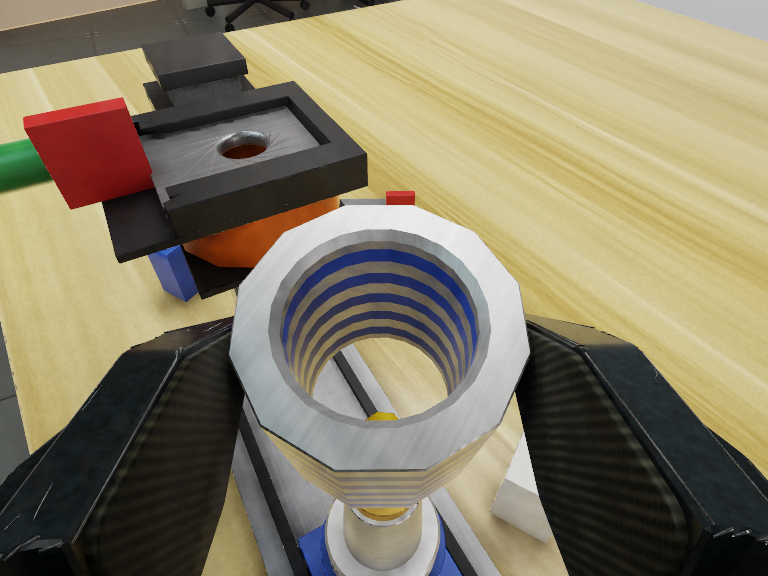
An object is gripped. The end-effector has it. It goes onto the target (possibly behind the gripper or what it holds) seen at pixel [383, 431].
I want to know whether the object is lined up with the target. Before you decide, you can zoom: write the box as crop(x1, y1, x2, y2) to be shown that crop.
crop(220, 256, 540, 576)
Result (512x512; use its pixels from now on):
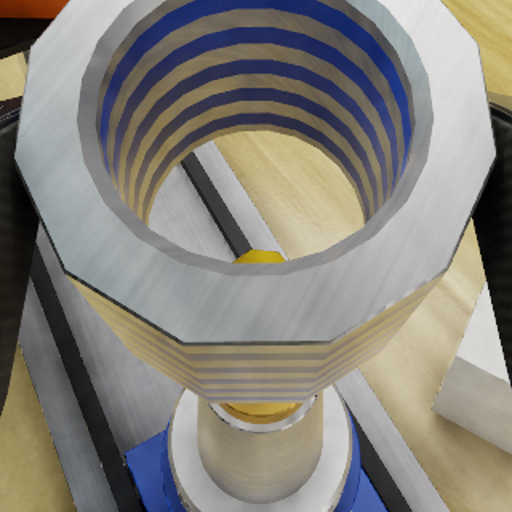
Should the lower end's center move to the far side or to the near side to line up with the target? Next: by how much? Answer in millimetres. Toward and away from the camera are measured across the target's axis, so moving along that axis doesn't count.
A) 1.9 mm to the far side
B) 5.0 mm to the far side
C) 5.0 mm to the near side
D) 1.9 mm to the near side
A
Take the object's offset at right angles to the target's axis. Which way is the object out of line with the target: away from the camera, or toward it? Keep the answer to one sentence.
It is out of line toward the camera.
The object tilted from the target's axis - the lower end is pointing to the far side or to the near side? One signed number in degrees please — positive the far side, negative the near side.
13
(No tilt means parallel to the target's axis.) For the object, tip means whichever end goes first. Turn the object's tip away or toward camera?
toward
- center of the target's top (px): (261, 280)
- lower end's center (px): (256, 233)
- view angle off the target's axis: 27 deg
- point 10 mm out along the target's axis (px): (261, 250)
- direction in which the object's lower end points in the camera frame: [-0.01, 0.51, 0.86]
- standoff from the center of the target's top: 18.4 mm
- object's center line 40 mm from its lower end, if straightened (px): (256, 44)
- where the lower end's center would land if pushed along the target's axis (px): (256, 291)
